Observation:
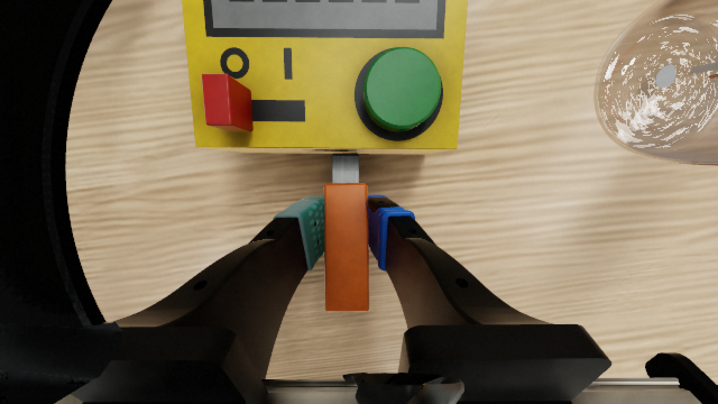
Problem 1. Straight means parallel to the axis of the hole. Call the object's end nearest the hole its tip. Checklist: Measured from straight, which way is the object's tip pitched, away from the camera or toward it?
The tip is pitched 10° away from the camera.
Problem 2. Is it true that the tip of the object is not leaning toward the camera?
Yes
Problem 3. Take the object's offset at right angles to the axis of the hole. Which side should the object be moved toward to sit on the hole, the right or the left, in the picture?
left
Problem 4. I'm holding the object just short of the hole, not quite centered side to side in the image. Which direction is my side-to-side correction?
Leftward.
